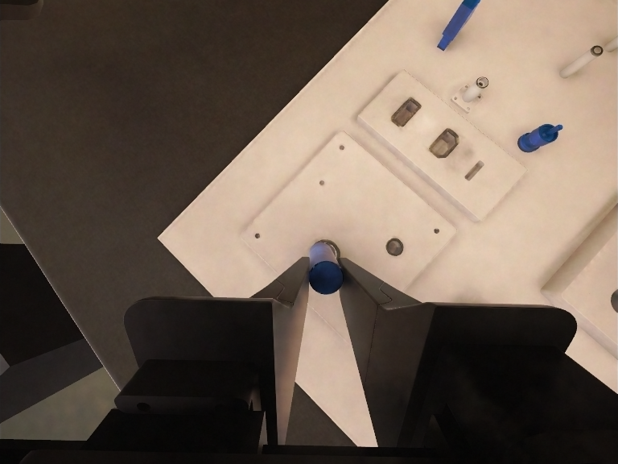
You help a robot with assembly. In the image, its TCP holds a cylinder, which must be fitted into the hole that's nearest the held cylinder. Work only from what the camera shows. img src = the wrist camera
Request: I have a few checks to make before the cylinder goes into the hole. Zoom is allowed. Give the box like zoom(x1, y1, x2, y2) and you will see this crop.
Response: zoom(280, 200, 380, 300)
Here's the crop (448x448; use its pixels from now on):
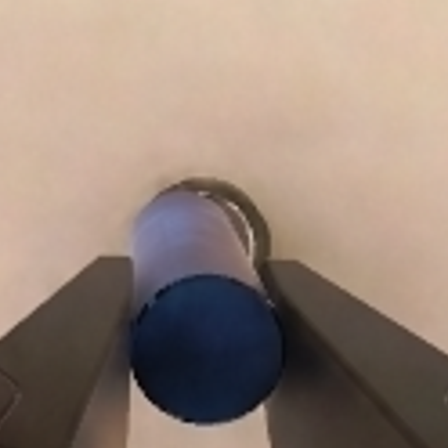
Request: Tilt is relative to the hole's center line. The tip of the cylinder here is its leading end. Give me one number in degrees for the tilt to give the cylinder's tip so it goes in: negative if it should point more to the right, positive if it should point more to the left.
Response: -2.5°
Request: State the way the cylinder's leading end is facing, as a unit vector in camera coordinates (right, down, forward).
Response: [0.00, -0.13, 0.99]
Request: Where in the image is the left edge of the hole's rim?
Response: (145, 246)
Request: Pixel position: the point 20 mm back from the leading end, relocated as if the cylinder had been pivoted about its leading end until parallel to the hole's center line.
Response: (183, 245)
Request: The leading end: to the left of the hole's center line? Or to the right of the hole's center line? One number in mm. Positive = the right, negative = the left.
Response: -3.0
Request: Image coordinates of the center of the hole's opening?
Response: (200, 247)
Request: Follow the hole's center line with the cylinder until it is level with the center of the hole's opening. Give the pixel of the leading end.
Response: (181, 241)
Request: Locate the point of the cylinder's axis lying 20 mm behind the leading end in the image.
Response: (189, 276)
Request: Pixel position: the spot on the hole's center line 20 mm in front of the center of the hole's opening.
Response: (204, 250)
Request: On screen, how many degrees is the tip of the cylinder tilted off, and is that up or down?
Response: 11.9°, up
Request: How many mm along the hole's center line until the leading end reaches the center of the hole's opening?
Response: Unclear from nearly end-on: probably 0 to 9 mm. A look from the side would settle it.
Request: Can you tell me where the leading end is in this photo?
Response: (181, 242)
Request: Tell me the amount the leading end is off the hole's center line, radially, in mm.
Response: 3.1
